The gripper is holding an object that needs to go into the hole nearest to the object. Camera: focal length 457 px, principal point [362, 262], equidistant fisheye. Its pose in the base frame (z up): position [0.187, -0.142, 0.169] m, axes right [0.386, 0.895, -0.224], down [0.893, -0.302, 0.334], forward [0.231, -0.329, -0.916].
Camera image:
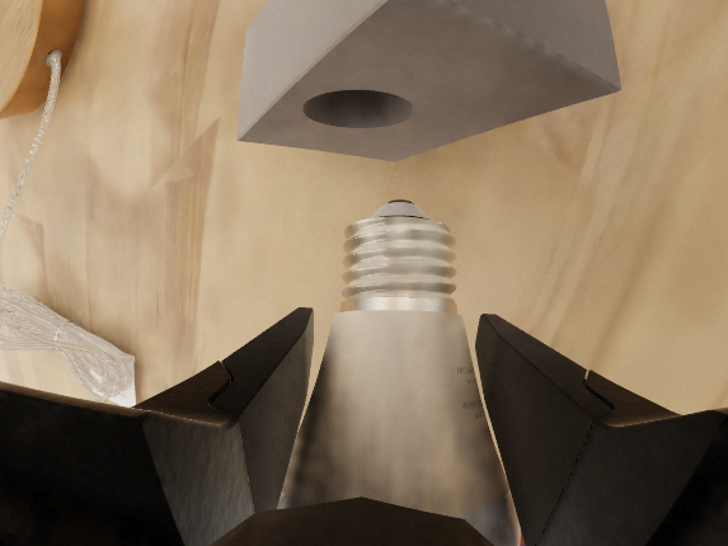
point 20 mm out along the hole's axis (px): [357, 188]

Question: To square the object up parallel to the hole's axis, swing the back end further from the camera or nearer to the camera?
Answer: further

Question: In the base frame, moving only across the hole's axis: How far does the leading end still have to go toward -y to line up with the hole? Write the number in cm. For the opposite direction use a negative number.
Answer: 0.96

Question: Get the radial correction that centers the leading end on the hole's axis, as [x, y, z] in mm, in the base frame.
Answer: [-3.9, -9.6, 1.4]
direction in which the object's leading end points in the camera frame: [0.03, -0.98, 0.21]
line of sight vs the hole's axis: 70°
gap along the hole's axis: 2.37 cm

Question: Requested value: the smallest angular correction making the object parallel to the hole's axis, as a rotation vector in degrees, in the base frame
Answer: [4, 10, -1]
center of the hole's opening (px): [358, 111]
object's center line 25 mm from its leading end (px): [398, 306]
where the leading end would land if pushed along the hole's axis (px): [400, 110]
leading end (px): [400, 203]
